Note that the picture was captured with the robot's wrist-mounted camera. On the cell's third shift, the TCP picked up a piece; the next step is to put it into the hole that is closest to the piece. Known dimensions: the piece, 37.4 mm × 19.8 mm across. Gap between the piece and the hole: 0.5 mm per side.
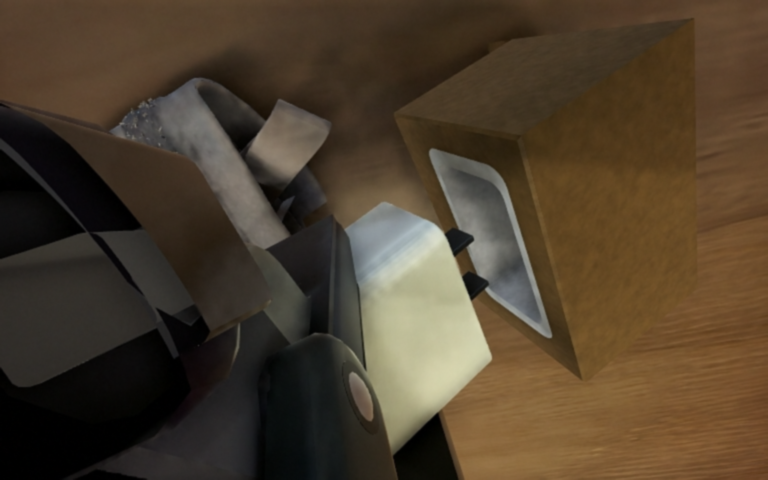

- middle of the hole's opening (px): (490, 246)
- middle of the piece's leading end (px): (471, 256)
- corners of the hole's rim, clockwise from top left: (435, 161), (499, 184), (545, 329), (485, 286)
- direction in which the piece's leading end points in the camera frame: [0.76, -0.58, 0.28]
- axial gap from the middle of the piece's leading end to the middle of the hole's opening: 6 mm
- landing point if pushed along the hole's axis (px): (492, 241)
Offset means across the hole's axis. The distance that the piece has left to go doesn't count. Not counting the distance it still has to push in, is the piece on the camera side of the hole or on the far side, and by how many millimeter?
On the camera side, 2 mm.
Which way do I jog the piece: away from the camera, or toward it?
away
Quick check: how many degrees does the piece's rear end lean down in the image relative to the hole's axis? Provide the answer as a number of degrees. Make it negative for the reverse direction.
4.0
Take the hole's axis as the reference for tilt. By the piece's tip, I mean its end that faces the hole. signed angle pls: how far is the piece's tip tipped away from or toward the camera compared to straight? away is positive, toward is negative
+6.3°
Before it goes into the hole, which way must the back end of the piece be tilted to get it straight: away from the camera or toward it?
The back end must be tilted 6.3° away from the camera.
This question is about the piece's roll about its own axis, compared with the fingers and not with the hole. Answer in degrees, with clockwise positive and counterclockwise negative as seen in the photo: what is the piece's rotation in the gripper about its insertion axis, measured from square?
+8.2°
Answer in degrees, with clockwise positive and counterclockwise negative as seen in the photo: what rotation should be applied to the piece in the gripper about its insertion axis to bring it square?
-8.2°
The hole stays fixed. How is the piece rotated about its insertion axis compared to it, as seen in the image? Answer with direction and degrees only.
clockwise 2.4 degrees
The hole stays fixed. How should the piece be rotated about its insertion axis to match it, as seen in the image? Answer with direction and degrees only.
counterclockwise 2.4 degrees
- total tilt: 7.4°
